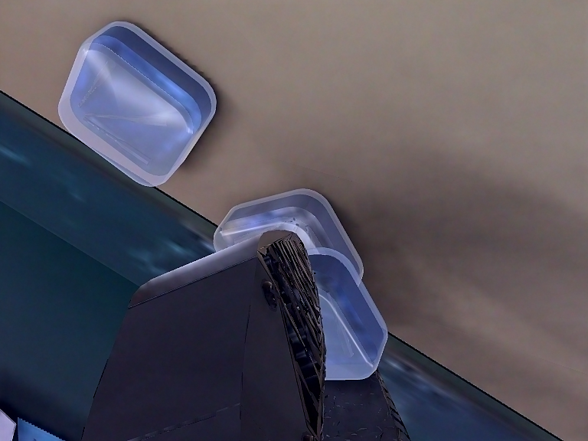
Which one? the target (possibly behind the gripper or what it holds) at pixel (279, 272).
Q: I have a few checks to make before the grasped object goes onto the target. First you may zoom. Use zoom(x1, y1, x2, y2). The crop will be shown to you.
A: zoom(160, 70, 520, 430)
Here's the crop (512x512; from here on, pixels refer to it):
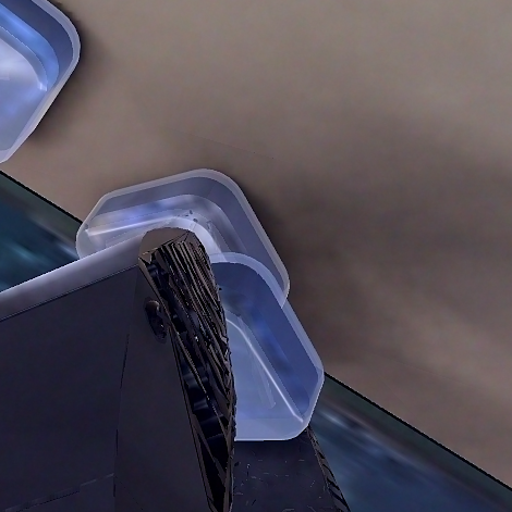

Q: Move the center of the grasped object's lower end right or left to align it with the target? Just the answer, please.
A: Left

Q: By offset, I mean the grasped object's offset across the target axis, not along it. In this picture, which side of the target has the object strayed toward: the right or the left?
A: It has strayed toward the right.

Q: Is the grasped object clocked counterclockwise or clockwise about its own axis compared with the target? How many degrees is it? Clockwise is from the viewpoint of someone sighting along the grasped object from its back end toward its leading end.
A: Clockwise, 1°

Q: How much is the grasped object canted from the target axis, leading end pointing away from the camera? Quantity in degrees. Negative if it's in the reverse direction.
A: -1

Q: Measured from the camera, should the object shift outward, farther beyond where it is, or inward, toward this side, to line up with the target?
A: Outward

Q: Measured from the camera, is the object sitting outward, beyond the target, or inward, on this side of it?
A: Inward

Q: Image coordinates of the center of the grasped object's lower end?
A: (219, 324)

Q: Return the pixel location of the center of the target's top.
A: (169, 288)

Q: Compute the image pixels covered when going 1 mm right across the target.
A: 5.0

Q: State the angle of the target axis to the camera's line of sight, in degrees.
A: 50°

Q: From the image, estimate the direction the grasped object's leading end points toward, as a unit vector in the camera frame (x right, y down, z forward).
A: [0.37, -0.62, 0.69]

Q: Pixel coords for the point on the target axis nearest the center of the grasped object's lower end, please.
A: (158, 309)

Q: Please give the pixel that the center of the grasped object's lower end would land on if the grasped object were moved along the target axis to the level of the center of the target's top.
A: (229, 303)

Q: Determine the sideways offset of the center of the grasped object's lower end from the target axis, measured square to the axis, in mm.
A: 12.8 mm

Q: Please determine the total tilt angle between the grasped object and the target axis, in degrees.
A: 1°
